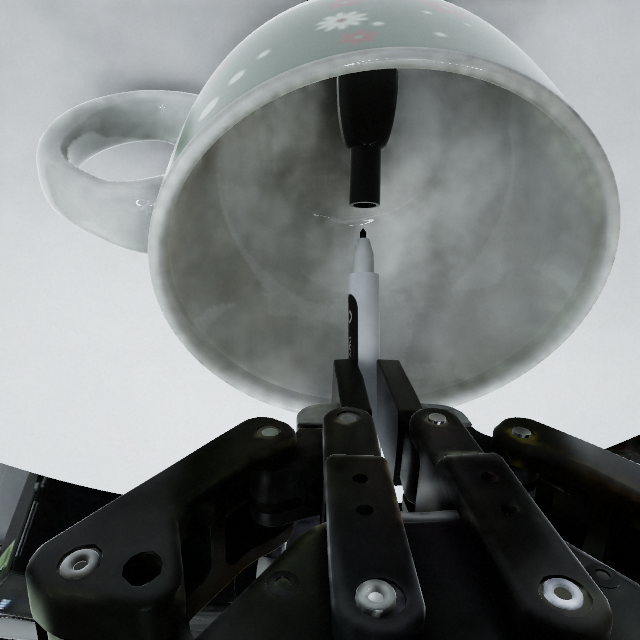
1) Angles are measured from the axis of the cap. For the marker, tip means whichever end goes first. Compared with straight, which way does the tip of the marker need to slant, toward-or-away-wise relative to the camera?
Toward the camera

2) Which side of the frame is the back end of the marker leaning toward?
Right
